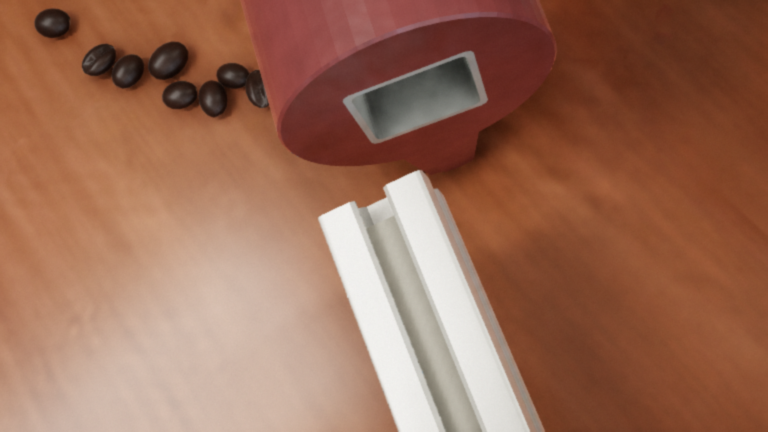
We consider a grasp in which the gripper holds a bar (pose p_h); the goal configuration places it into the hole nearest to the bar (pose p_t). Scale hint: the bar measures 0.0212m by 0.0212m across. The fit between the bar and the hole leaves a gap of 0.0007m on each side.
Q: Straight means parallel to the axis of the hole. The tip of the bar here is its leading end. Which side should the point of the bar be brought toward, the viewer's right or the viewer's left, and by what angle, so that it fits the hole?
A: The viewer's right, 4°

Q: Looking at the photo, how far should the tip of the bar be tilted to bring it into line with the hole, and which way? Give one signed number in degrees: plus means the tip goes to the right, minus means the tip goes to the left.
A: 4°

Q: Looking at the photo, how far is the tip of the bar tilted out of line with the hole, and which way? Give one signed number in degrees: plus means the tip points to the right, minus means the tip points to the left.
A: -4°

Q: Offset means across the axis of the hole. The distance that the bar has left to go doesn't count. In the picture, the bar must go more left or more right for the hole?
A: More right

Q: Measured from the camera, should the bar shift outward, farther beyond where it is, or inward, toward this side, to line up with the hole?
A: Inward

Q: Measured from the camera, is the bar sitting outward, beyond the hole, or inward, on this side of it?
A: Outward

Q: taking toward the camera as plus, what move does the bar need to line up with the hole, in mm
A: +3.8 mm

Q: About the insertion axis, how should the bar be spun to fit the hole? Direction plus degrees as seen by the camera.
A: CW 3°

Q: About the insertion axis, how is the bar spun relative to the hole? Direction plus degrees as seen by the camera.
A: CCW 3°

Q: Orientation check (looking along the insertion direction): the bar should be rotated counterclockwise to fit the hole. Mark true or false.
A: False
